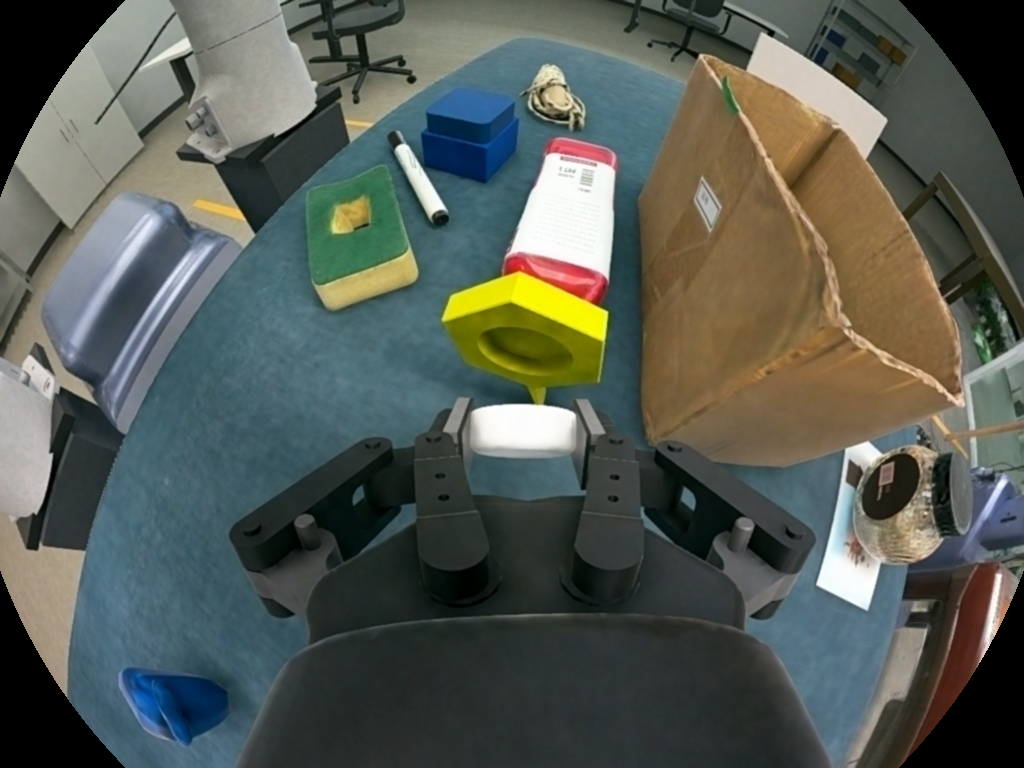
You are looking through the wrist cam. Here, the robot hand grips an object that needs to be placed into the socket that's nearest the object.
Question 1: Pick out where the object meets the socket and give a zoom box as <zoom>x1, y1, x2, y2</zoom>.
<zoom>400, 260, 660, 520</zoom>
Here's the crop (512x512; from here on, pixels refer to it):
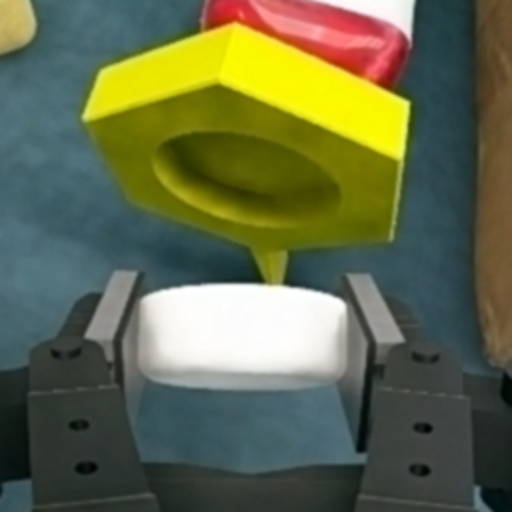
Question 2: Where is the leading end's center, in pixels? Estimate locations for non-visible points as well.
(243, 307)
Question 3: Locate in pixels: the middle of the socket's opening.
(245, 184)
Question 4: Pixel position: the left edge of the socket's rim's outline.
(152, 162)
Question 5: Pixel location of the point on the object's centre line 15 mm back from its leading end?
(241, 382)
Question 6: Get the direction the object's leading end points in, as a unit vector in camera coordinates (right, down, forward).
[0.03, -0.96, 0.28]
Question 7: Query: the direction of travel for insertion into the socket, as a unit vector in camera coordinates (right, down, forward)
[0.23, -0.90, 0.37]
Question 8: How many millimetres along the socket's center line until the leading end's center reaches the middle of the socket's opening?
28.1 mm
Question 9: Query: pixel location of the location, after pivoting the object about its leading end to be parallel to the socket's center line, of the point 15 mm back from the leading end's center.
(226, 379)
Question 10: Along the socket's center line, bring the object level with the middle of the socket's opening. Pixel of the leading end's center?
(272, 184)
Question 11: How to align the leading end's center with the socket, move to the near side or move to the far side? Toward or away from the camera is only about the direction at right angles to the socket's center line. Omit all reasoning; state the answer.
far side
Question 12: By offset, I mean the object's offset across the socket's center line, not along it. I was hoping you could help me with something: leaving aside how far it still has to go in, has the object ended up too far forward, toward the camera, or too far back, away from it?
forward
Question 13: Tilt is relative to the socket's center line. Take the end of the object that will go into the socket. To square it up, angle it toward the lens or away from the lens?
Away from the lens
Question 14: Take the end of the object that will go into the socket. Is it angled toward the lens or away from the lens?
Toward the lens
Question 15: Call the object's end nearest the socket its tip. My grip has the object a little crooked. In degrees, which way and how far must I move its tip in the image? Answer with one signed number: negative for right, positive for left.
-12°
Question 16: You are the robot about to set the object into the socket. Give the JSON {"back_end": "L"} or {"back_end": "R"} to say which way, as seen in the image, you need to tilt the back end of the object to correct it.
{"back_end": "L"}
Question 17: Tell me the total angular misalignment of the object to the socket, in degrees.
13 degrees
